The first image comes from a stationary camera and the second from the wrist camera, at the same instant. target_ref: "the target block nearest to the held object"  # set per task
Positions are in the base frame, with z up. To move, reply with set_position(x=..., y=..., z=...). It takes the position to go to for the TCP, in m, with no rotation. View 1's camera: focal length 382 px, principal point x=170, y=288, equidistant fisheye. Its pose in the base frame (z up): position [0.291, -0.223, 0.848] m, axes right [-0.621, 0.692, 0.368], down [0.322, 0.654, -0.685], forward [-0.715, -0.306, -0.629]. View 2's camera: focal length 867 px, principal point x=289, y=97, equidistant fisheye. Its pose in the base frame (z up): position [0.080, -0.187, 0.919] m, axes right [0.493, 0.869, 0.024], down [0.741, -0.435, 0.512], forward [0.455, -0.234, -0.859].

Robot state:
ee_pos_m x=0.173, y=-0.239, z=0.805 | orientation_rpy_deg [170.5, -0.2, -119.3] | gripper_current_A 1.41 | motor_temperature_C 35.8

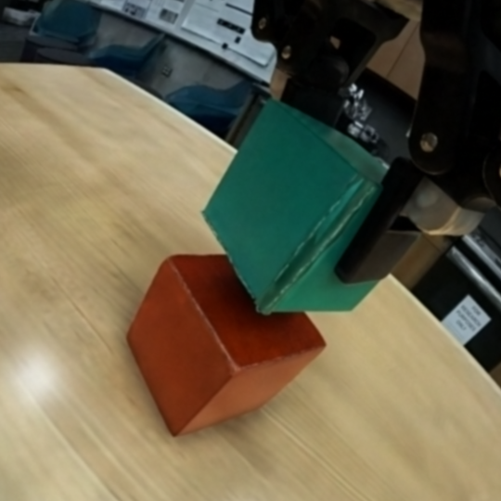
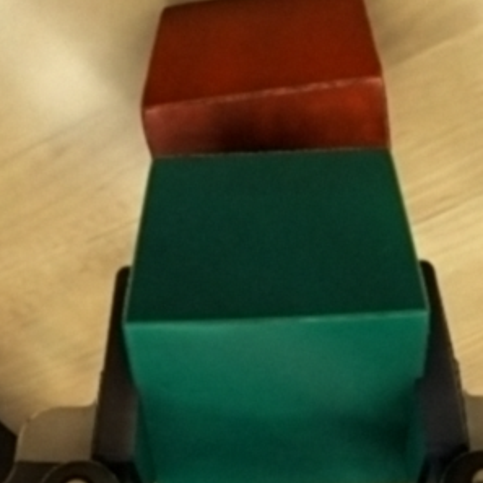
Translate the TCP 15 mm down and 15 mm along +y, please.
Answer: set_position(x=0.173, y=-0.224, z=0.790)
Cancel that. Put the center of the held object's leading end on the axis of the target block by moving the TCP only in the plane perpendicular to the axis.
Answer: set_position(x=0.173, y=-0.239, z=0.805)
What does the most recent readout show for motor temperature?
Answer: 35.8 C
